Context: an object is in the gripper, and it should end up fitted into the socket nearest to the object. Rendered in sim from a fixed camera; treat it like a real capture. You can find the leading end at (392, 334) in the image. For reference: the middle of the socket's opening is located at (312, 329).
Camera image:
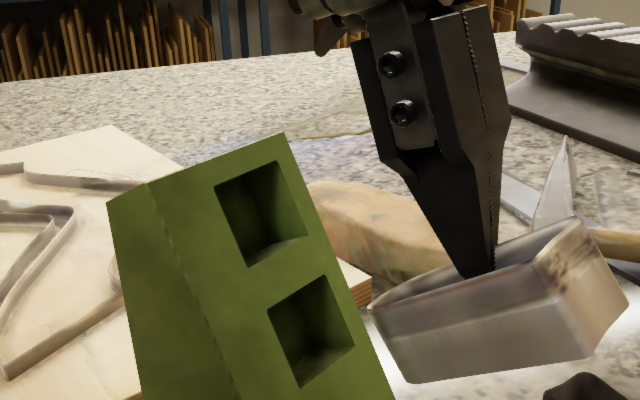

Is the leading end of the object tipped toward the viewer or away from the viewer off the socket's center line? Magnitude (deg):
3° away
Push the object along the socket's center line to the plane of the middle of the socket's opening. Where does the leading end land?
(325, 338)
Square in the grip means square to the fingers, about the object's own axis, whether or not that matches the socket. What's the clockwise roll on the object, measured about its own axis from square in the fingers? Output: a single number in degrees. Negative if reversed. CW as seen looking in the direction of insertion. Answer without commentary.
1
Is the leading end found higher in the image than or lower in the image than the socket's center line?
Lower
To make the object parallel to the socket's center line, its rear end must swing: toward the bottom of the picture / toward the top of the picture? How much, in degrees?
8° down
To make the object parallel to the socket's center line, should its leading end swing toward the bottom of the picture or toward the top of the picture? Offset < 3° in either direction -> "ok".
Up
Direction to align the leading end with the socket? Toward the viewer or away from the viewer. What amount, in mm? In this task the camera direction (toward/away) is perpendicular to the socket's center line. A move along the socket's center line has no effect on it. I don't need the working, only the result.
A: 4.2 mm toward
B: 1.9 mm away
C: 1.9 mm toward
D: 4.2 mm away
A
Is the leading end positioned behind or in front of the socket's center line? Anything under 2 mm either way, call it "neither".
Behind
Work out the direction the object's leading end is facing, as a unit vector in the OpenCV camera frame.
[-0.58, 0.34, 0.74]
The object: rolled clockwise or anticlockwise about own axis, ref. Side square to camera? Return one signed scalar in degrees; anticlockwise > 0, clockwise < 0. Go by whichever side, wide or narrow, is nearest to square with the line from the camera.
17
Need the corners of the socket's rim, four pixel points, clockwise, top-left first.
(265, 310), (325, 273), (355, 346), (299, 389)
